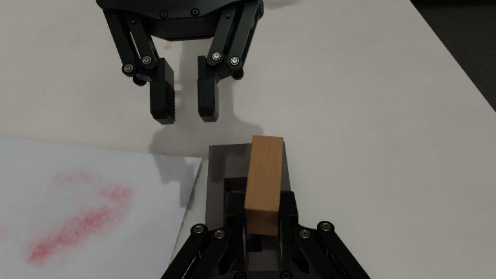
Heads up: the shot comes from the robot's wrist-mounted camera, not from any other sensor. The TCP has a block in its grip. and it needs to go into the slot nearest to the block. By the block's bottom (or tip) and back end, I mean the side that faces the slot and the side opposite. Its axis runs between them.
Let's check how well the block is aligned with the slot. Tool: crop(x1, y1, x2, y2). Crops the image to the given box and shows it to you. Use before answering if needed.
crop(200, 139, 340, 279)
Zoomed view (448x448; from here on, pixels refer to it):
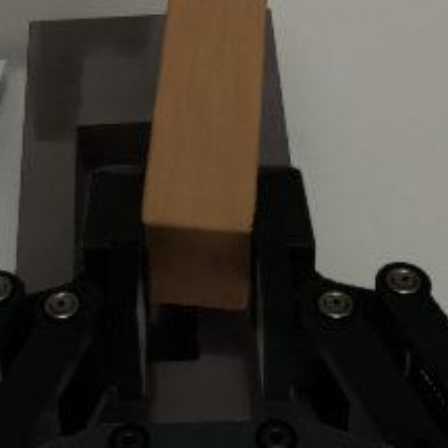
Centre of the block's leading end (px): x=206, y=187
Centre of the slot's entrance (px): x=132, y=233
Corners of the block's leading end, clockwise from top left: x=171, y=80, x=259, y=87, x=246, y=311, x=145, y=302
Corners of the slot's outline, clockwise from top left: x=76, y=125, x=185, y=119, x=199, y=360, x=71, y=366
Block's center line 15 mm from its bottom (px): x=207, y=145
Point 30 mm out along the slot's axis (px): x=121, y=147
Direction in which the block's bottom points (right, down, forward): [0.03, 0.61, 0.79]
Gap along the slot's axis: 13.3 mm
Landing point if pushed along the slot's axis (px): x=206, y=223
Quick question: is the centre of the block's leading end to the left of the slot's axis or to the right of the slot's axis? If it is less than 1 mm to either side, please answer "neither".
Right
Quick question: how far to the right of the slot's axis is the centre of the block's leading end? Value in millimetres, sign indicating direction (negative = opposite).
+14.0
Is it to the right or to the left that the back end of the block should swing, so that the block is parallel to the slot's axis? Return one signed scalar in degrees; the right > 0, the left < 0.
-1
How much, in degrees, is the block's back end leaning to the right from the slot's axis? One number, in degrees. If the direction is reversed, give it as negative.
+1
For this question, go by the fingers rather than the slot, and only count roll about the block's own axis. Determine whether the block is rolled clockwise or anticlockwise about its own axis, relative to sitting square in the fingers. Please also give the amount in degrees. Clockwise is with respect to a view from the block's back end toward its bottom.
6° clockwise
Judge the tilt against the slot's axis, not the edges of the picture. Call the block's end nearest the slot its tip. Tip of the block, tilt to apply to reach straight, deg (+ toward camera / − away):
2°
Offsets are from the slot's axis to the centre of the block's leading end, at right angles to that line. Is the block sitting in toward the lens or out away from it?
out
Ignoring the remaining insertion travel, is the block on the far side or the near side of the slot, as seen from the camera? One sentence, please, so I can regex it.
It is on the far side.
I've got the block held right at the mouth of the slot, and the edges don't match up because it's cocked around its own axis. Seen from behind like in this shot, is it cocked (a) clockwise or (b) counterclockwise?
a
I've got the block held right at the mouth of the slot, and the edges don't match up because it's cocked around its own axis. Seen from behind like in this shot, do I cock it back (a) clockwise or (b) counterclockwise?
b
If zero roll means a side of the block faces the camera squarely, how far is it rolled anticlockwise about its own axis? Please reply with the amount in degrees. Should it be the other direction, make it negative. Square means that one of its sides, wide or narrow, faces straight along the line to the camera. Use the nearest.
-3
